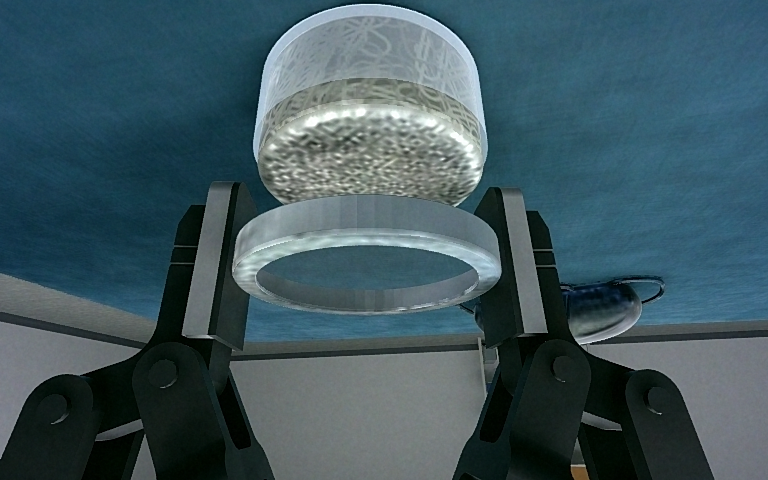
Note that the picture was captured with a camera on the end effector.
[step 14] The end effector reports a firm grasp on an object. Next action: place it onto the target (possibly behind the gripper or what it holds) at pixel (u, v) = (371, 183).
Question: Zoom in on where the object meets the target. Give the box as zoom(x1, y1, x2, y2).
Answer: zoom(160, 0, 570, 410)
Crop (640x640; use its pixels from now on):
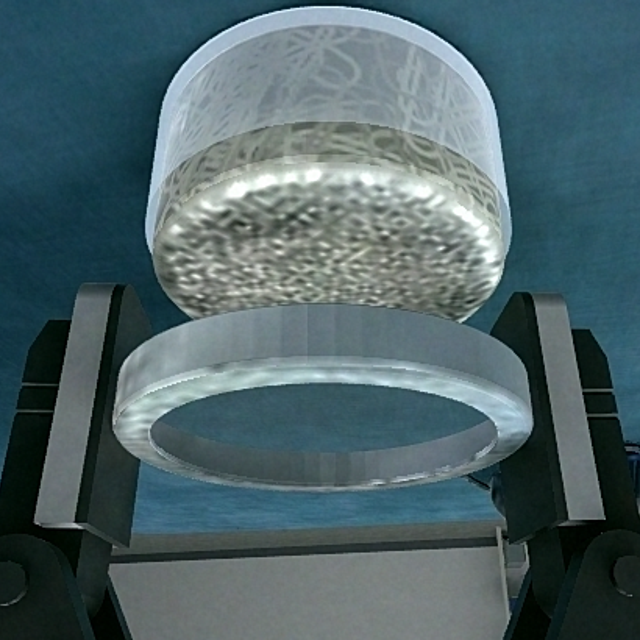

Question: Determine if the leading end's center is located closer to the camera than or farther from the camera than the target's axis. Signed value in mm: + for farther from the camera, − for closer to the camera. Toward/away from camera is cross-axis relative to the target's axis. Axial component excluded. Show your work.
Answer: Leading end at (325, 399), target at (330, 286)
Gap along the axis ≈ 17.7 mm
Pushed straight on, it lands at (325, 302)
Its miss has a component of 15.8 px farther from the camera
Scale that way ≈ 3.08 px/mm
Offset = 15.8 / 3.08 = 5.1 mm
Answer: 5.1

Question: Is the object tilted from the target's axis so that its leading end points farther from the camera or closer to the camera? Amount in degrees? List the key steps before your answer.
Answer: If it were straight, the object would be seen about 69° from end-on
It's seen about 69° from end-on
Its back end leans 69 - 69 = 0°
Answer: 0 degrees

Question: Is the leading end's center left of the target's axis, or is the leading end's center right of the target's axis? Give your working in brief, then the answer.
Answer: Leading end at (325, 399), target at (330, 286)
Gap along the axis ≈ 17.7 mm
Pushed straight on, it lands at (325, 302)
Its miss has a component of 4.4 px left
Scale that way ≈ 6.01 px/mm
Offset = 4.4 / 6.01 = 0.7 mm
Answer: Left
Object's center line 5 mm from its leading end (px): (325, 429)
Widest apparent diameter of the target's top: 354 px
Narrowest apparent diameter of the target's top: 191 px
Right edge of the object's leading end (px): (519, 398)
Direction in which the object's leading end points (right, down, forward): [-0.02, -0.92, 0.39]
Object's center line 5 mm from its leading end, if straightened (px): (325, 429)
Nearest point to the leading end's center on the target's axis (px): (330, 387)
